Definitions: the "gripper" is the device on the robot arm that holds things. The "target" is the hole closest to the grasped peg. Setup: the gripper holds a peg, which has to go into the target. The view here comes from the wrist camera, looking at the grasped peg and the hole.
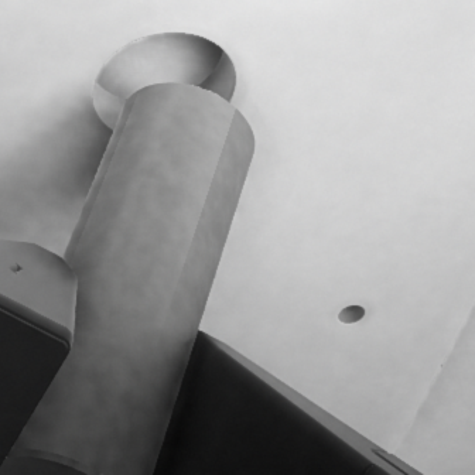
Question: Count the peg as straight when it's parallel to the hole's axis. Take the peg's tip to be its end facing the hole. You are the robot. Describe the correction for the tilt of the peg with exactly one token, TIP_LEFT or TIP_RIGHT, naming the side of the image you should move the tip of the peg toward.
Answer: TIP_LEFT
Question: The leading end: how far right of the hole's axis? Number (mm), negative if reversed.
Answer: +1.6
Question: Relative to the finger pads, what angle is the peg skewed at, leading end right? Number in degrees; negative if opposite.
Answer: 0
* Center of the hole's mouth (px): (164, 89)
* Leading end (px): (188, 129)
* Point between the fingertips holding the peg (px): (122, 329)
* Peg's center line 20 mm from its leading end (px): (140, 263)
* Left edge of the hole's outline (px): (94, 106)
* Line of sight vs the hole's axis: 43 degrees
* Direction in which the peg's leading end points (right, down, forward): [0.25, -0.64, 0.73]
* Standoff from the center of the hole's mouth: 7.4 mm
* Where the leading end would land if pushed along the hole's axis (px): (178, 86)
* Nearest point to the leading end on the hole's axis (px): (174, 131)
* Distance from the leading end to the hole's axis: 1.6 mm
